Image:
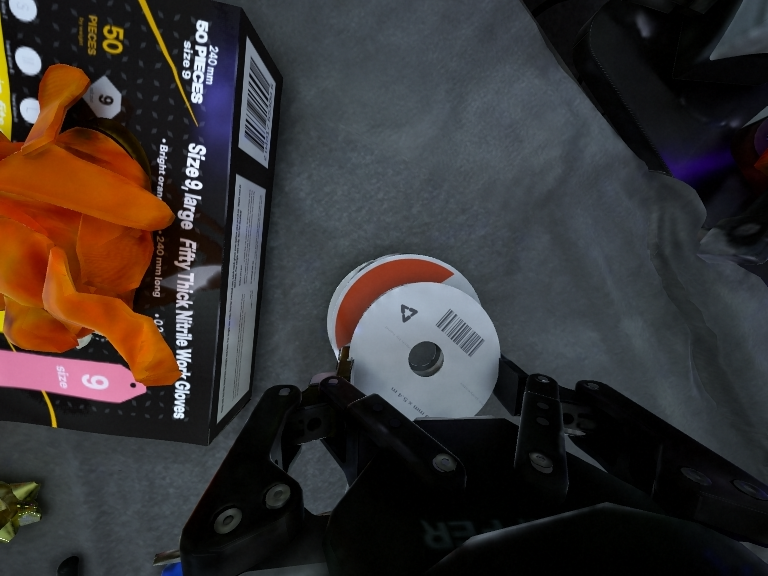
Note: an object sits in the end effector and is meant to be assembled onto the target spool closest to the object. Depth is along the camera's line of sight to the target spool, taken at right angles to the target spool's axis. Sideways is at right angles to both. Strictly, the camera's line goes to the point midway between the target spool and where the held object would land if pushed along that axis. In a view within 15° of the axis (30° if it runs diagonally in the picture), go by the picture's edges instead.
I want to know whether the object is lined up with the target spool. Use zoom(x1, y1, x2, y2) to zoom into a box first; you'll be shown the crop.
zoom(290, 200, 610, 520)
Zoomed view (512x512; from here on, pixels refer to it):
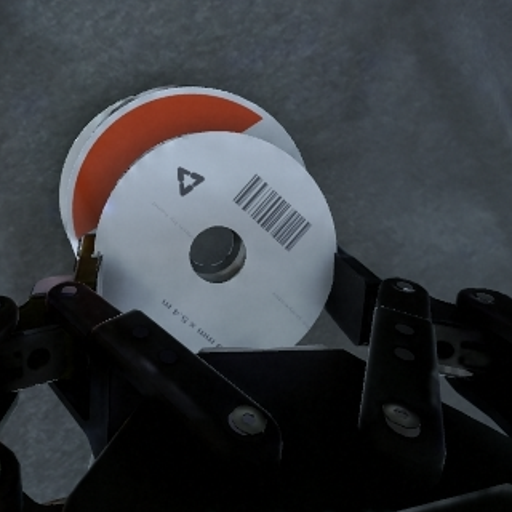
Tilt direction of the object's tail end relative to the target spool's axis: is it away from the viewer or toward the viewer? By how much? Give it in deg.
6.7° toward
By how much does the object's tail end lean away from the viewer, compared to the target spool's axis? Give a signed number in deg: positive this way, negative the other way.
-6.7
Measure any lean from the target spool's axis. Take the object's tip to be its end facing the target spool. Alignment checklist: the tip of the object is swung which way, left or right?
left
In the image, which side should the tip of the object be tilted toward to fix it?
Right
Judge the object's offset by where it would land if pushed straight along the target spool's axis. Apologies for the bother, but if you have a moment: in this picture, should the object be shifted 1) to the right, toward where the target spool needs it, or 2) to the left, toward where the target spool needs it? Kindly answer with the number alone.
2
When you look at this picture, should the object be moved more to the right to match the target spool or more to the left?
left
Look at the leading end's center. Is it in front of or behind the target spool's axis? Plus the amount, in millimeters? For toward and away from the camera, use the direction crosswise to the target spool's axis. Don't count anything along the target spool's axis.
10.1 mm behind
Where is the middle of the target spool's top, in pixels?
[189, 211]
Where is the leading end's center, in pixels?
[207, 239]
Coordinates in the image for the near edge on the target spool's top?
[139, 97]
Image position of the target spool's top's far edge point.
[235, 315]
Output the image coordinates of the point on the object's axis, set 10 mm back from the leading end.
[213, 246]
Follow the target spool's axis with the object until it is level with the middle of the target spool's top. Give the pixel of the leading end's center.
[203, 231]
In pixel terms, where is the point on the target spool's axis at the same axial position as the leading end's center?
[192, 218]
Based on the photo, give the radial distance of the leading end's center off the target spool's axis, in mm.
10.3
